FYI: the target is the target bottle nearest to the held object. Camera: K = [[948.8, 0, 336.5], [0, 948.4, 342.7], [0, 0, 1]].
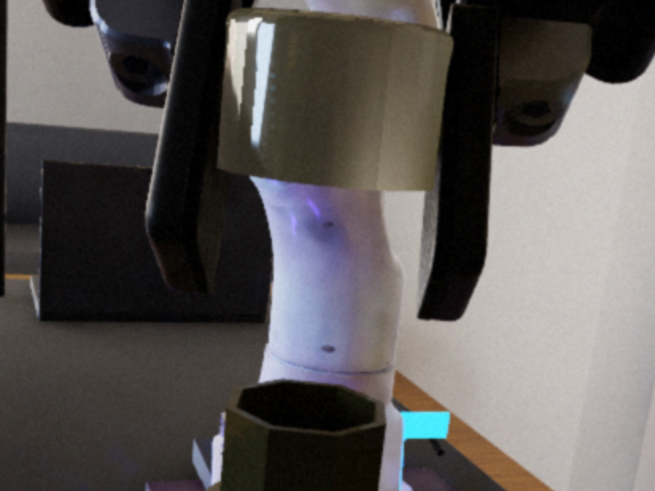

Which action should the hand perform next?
Move the held object 0.5 cm away from the camera. Then slide it straight on.

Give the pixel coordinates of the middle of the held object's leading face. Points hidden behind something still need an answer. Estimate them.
[326, 174]

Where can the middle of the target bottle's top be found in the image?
[307, 405]

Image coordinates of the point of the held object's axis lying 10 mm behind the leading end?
[334, 99]

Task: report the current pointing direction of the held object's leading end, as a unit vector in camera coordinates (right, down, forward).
[-0.10, 0.96, 0.26]

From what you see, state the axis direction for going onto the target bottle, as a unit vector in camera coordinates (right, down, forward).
[-0.10, 0.96, 0.26]

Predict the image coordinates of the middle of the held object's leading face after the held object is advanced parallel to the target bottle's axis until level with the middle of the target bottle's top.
[303, 416]

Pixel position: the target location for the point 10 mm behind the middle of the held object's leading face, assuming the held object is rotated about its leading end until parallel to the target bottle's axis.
[334, 99]

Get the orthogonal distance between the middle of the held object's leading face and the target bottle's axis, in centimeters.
0.5

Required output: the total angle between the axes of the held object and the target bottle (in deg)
0
